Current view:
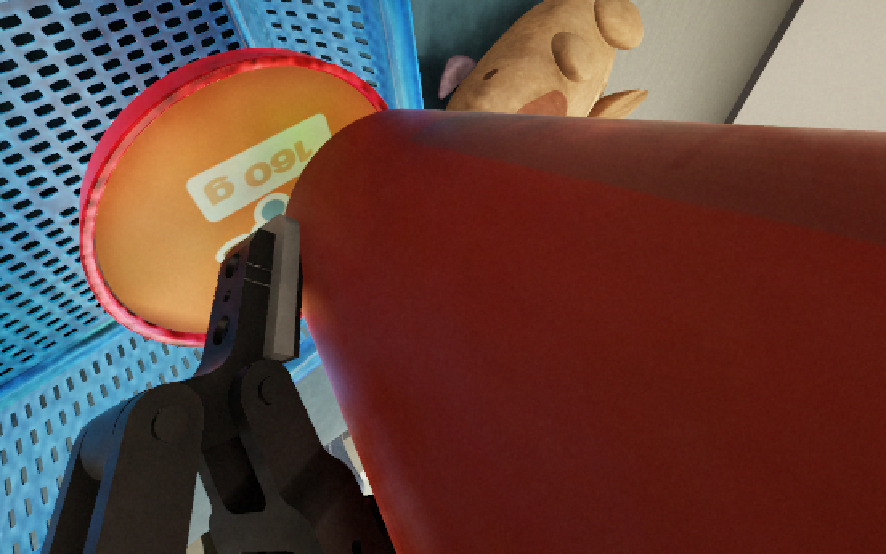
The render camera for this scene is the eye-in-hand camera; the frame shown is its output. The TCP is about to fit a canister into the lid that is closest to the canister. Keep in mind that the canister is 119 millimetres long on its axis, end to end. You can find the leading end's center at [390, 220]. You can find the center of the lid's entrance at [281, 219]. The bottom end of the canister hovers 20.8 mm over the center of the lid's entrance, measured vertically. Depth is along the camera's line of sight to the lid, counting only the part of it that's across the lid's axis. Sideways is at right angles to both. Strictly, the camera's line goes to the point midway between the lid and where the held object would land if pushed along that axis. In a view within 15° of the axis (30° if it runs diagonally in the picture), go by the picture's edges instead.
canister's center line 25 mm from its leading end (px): [431, 249]
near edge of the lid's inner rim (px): [155, 118]
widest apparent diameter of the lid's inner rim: 331 px
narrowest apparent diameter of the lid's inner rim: 244 px
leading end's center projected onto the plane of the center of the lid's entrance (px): [358, 193]
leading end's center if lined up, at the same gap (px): [309, 253]

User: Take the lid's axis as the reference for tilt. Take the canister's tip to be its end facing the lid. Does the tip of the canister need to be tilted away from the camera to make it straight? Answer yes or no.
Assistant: no

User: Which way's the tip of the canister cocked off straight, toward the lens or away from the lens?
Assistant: Away

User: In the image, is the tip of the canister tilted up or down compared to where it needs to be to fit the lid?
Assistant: down

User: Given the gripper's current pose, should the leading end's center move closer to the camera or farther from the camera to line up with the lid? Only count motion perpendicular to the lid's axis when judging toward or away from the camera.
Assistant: closer

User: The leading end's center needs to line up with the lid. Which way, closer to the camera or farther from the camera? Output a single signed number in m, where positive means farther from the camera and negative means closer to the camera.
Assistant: -0.0195
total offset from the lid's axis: 0.0338 m
